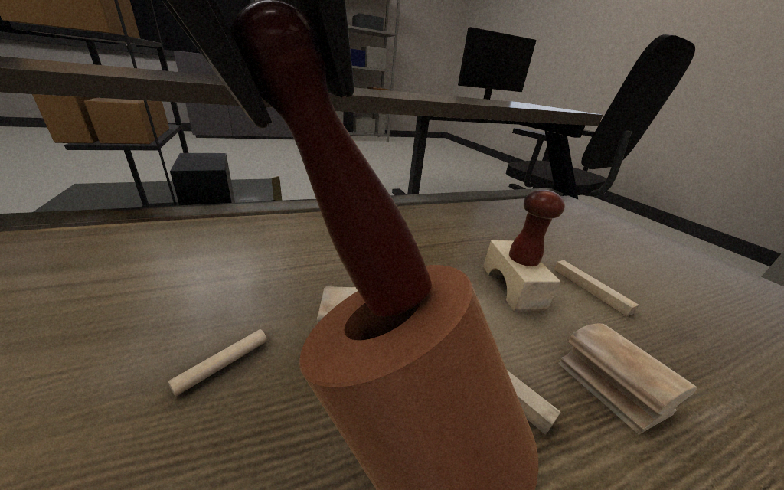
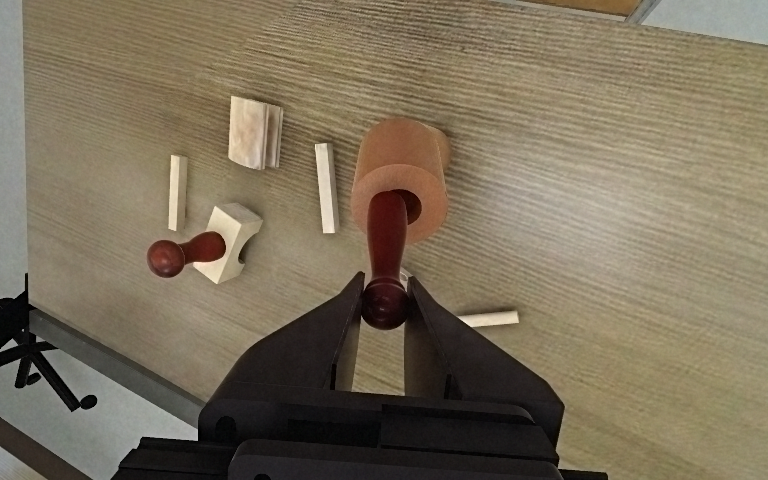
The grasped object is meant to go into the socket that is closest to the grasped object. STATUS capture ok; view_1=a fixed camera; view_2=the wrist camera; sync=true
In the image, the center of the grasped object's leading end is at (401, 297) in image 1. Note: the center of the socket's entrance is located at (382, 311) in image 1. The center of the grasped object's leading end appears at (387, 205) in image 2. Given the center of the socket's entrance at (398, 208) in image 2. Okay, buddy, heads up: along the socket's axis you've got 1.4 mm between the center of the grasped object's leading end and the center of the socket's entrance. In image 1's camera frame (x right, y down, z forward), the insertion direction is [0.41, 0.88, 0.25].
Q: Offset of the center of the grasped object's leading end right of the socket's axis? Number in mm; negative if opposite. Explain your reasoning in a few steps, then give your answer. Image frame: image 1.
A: Leading end at (401, 297), socket at (382, 311)
Gap along the axis ≈ 1.4 mm
Pushed straight in, it lands at (404, 301)
Its miss has a component of 23.5 px right
Scale that way ≈ 3.75 px/mm
Offset = 23.5 / 3.75 = 6.3 mm
So: +6.3
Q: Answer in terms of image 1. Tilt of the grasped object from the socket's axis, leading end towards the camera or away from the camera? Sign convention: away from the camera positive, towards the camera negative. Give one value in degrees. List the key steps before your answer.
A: If it were straight, the grasped object would be seen about 65° from end-on
It's seen about 66° from end-on
Its tail end leans 66 - 65 = 1° away from the camera, so its leading end points towards the camera
So: -1
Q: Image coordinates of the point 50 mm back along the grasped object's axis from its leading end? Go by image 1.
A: (310, 111)
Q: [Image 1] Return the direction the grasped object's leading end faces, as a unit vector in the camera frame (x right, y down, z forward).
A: [0.42, 0.87, 0.25]
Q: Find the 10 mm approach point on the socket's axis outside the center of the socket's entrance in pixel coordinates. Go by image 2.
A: (398, 220)
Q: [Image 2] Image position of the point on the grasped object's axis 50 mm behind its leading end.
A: (384, 278)
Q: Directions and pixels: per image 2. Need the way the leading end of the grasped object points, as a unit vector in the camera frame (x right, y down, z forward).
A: [0.03, -0.64, 0.77]
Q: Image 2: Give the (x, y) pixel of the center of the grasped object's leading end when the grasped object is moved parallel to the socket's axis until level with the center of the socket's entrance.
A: (387, 204)
